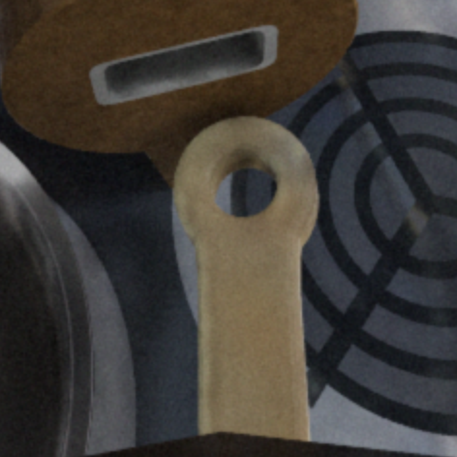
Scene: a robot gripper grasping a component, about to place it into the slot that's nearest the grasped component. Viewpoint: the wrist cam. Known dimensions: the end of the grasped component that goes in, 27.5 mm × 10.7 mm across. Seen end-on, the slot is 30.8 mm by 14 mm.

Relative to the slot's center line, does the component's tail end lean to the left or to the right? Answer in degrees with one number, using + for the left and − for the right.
+14

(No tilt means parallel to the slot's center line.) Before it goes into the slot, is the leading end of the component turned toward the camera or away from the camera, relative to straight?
away

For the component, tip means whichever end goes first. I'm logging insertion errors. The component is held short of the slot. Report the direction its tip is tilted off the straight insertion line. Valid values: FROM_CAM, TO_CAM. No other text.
FROM_CAM

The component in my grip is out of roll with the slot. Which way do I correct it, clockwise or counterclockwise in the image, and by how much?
Clockwise, by 7°.

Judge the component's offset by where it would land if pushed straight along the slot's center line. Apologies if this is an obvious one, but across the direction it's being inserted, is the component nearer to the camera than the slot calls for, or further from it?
further

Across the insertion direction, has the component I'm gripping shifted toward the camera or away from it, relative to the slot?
It has shifted away from the camera.

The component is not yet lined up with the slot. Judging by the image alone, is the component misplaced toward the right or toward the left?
Toward the right

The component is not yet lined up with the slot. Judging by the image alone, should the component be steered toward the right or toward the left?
Toward the left
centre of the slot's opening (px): (186, 66)
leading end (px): (244, 124)
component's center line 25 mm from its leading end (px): (248, 251)
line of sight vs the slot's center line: 61°
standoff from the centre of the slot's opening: 4.4 mm
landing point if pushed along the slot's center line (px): (238, 105)
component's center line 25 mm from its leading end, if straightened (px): (281, 248)
